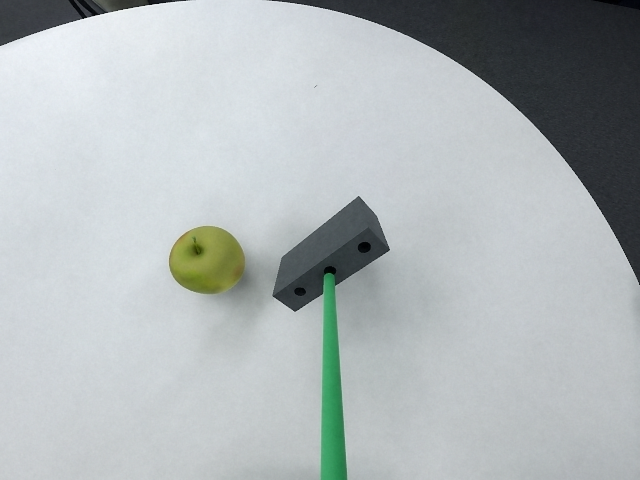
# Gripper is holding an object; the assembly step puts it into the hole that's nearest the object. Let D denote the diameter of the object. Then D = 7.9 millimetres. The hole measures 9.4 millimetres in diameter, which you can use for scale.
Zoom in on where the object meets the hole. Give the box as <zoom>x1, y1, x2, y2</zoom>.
<zoom>270, 220, 370, 320</zoom>
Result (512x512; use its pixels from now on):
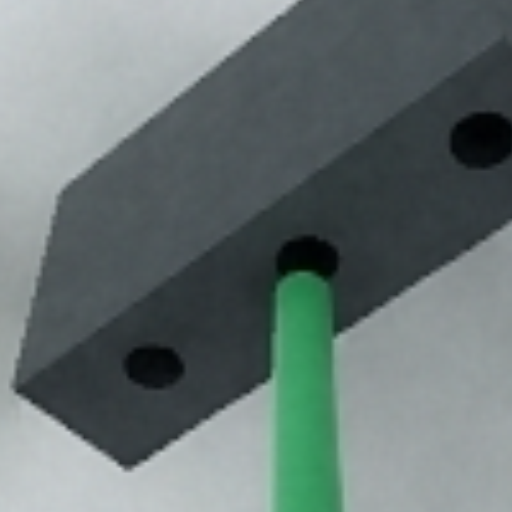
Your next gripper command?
Swing the object's back end 12° further from the camera, pivoting on its leading end. Move the object 0.8 mm to the right and 0.9 mm nearer to the camera. Then slide it straight in.
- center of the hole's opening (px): (307, 261)
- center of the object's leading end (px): (302, 296)
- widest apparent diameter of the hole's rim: 65 px
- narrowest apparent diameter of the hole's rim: 49 px
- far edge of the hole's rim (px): (308, 285)
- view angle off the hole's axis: 40°
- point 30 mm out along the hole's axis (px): (311, 416)
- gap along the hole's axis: 6.5 mm
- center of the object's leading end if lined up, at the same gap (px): (308, 291)
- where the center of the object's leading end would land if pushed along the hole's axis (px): (302, 266)
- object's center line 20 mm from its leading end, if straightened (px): (305, 401)
